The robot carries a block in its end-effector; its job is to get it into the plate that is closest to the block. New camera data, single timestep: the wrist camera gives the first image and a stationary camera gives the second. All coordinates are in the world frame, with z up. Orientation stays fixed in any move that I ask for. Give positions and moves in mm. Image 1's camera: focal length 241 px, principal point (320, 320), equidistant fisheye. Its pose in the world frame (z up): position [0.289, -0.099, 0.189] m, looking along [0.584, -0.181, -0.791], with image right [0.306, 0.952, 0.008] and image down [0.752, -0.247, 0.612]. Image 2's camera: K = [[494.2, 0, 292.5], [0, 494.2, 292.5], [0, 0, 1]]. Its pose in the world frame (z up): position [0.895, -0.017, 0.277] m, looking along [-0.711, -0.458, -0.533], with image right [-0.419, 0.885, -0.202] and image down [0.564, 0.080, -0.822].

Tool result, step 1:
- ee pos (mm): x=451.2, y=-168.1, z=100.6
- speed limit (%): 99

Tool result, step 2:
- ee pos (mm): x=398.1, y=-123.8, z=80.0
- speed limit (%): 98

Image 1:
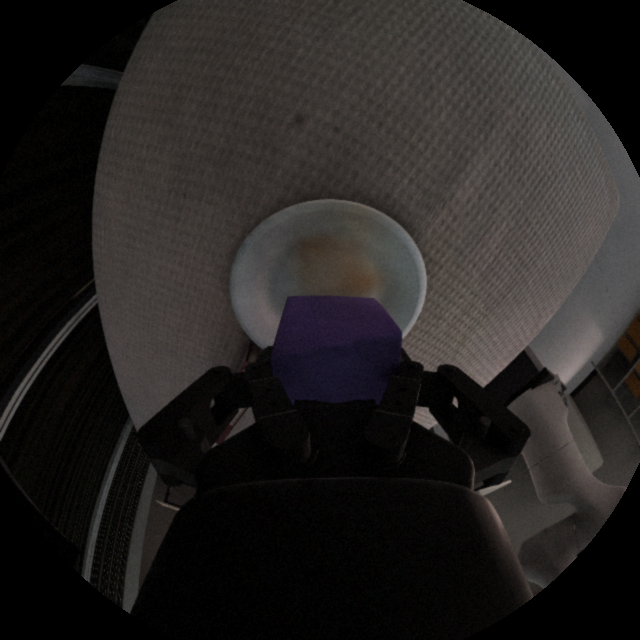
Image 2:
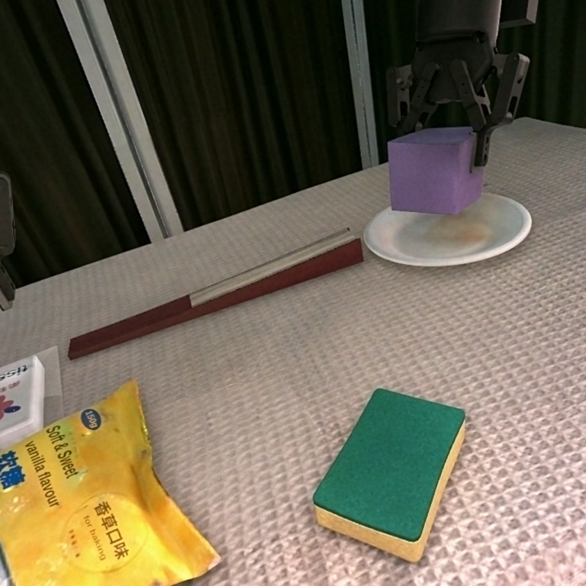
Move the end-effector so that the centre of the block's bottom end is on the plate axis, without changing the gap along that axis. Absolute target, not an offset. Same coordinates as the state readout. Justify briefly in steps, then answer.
Now at x=398.1, y=-123.8, z=80.0
Move by x=-10.1, y=1.2, z=0.0
x: 398.1 - 10.1 = 388.0
y: -123.8 + 1.2 = -122.6
z: 80.0 + 0.0 = 80.0
=> x=388.0, y=-122.6, z=80.0
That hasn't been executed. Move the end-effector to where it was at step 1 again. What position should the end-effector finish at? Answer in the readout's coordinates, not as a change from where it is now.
x=451.2, y=-168.1, z=100.6
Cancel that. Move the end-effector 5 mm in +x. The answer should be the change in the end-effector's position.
x=5.0, y=0.0, z=0.0
